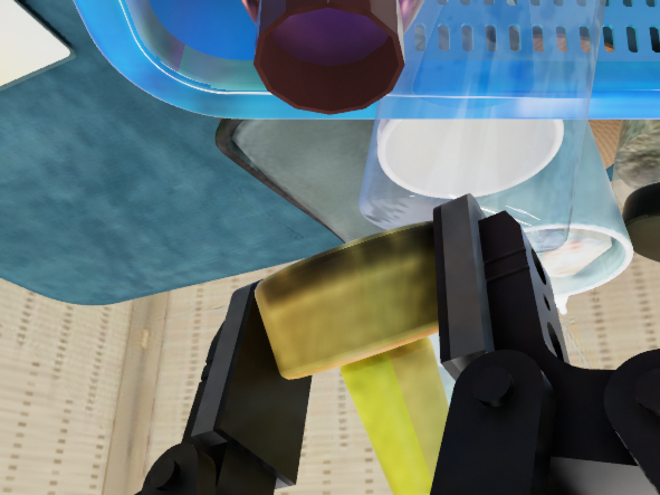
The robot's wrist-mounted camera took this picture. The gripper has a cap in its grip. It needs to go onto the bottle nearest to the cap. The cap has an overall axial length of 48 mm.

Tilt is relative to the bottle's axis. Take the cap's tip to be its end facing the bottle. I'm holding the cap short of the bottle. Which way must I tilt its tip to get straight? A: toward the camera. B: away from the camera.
B
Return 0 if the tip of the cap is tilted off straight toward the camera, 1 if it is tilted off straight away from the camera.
0
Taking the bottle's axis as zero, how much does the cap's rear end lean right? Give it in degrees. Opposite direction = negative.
18
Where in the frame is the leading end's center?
[351, 254]
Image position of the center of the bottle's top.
[328, 64]
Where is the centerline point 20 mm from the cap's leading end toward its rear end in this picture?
[384, 350]
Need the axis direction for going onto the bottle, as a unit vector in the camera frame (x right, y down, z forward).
[-0.01, -0.90, 0.44]
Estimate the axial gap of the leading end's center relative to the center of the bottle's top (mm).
49.9
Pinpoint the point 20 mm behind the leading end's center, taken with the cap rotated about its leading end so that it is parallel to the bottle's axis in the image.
[352, 351]
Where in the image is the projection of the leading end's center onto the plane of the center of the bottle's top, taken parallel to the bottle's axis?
[348, 65]
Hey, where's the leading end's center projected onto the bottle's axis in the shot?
[328, 254]
